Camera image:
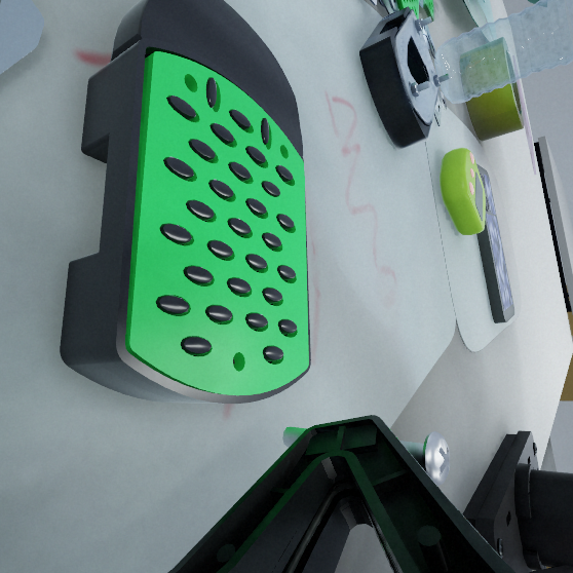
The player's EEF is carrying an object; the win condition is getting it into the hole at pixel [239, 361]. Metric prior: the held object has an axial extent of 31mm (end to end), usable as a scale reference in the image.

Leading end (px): [288, 436]
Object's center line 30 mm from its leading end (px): [439, 458]
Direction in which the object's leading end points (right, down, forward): [-0.73, 0.13, 0.67]
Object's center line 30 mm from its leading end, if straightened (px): [444, 447]
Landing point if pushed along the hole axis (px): [234, 432]

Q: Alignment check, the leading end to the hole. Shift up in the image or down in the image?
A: Up

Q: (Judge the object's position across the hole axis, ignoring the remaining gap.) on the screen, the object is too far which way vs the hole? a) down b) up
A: a

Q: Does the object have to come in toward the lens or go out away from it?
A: out

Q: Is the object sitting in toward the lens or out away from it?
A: in

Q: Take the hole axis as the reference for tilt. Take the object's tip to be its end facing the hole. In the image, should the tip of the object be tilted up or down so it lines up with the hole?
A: down

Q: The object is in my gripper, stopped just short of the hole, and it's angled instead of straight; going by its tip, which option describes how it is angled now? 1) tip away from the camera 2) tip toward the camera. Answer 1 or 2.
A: 1

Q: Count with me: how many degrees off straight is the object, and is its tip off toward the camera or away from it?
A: 5 degrees, away from the camera.
